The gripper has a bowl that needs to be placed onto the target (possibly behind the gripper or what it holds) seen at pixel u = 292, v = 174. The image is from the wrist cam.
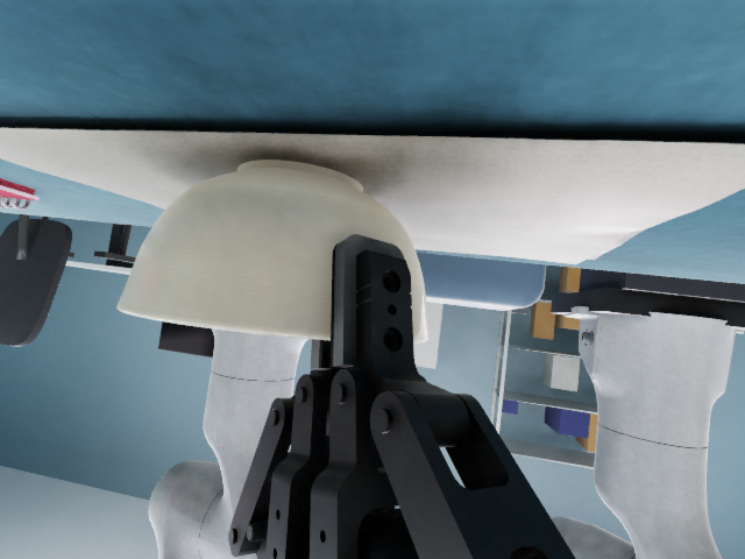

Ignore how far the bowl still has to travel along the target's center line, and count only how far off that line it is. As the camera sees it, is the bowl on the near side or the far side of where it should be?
the far side
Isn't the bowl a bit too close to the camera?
No
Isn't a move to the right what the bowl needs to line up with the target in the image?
No
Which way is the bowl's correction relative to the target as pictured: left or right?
Left
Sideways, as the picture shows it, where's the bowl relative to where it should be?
Too far right
